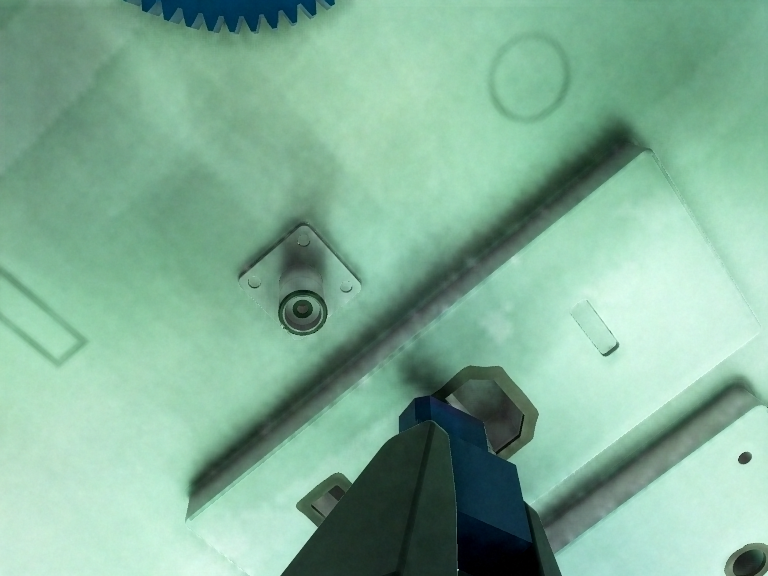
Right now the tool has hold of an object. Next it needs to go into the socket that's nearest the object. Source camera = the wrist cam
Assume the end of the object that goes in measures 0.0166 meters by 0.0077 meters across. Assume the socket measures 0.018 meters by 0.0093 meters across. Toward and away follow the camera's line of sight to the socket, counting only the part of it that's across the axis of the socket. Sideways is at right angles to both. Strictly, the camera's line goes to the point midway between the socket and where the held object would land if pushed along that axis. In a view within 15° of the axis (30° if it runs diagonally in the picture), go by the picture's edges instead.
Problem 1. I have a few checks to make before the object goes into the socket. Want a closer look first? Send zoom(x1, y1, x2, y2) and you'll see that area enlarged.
zoom(280, 270, 540, 530)
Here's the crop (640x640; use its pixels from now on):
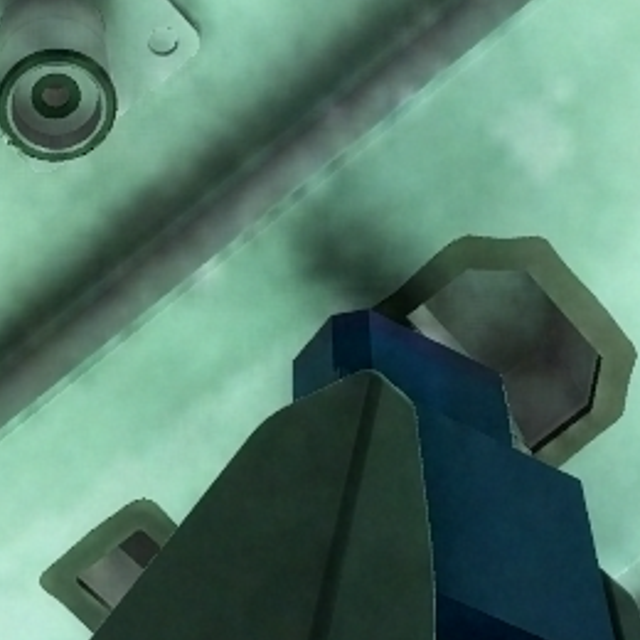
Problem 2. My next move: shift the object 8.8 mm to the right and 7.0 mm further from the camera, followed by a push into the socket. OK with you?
Not yet. Tilt the object's rear end 13.2 deg to the right and 6.8 deg nearer to the camera, pivoting on its leading end. Twist it 22.0 deg clockwise, as seen from its rear end. Then make that move, and push it straight in.
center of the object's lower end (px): (407, 372)
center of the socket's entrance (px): (519, 352)
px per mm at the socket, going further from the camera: 10.1
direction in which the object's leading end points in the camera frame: [0.01, -0.52, 0.85]
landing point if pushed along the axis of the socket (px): (391, 336)
